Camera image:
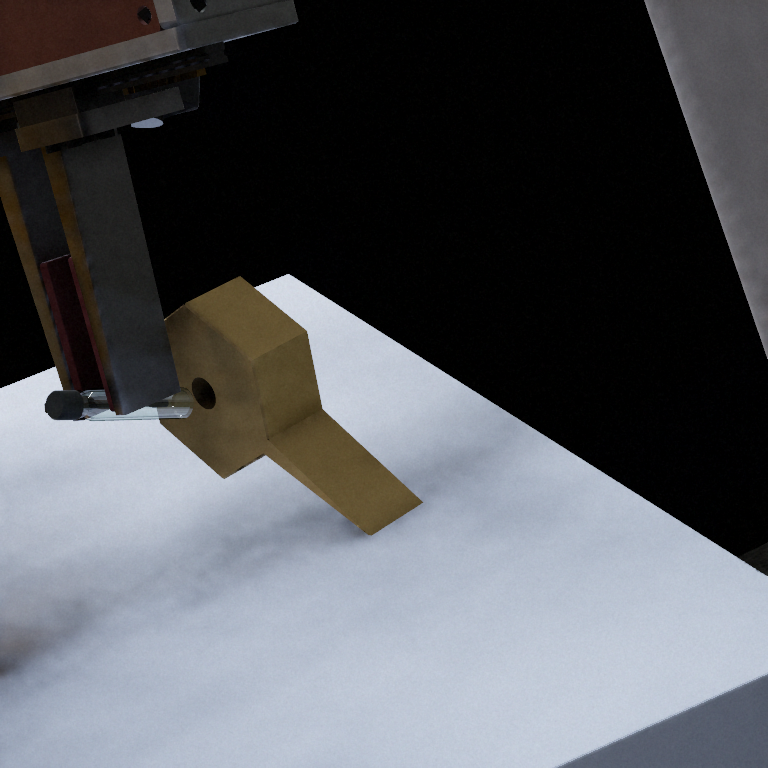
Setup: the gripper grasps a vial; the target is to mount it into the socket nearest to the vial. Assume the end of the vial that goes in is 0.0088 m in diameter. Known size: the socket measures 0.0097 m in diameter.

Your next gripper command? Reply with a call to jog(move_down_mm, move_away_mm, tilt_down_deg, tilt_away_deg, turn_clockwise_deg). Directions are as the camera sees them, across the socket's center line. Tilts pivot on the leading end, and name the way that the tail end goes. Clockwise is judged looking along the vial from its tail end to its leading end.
jog(0.2, 0.8, 19, 14, 0)
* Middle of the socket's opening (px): [203, 393]
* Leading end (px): [184, 402]
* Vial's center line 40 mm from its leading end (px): [75, 405]
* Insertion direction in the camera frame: [0.67, -0.39, 0.63]
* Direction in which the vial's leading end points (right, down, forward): [0.64, -0.01, 0.77]
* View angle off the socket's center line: 55.0 degrees
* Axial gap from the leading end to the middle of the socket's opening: 7.9 mm
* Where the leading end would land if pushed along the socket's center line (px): [204, 391]
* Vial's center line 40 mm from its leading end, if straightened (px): [74, 461]
